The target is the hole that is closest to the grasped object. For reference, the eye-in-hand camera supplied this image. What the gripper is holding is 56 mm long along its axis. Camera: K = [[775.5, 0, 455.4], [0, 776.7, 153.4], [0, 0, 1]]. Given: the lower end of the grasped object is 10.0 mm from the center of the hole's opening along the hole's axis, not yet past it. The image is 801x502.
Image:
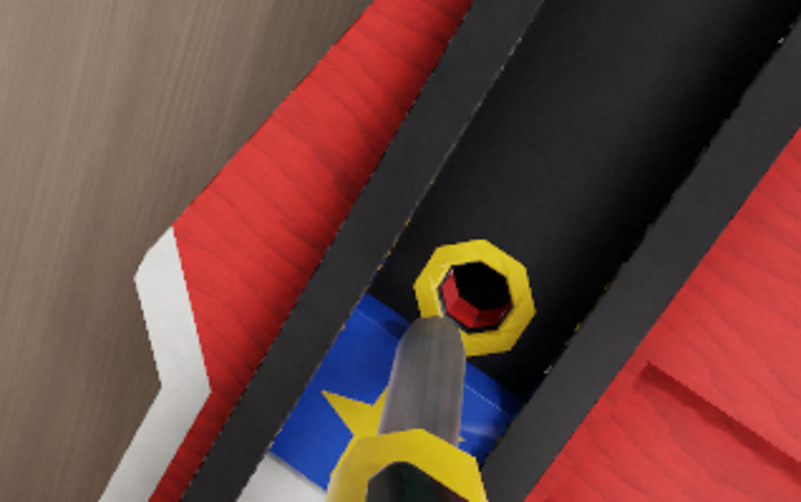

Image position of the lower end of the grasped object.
[434, 337]

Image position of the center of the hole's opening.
[473, 298]

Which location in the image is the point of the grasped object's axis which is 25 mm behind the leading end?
[414, 458]

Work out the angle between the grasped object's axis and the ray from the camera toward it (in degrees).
33 degrees

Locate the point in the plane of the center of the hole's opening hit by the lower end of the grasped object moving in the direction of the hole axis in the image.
[449, 312]

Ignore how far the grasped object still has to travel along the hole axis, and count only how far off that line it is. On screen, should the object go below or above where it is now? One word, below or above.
above

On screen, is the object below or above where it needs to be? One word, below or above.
below

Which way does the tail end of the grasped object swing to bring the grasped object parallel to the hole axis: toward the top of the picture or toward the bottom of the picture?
Up

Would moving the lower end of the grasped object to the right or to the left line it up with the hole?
Right

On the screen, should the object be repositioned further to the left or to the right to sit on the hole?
It should be repositioned further to the right.

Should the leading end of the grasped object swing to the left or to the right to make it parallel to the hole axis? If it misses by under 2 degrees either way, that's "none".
Right

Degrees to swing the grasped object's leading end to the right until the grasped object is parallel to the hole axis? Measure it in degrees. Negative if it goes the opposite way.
9
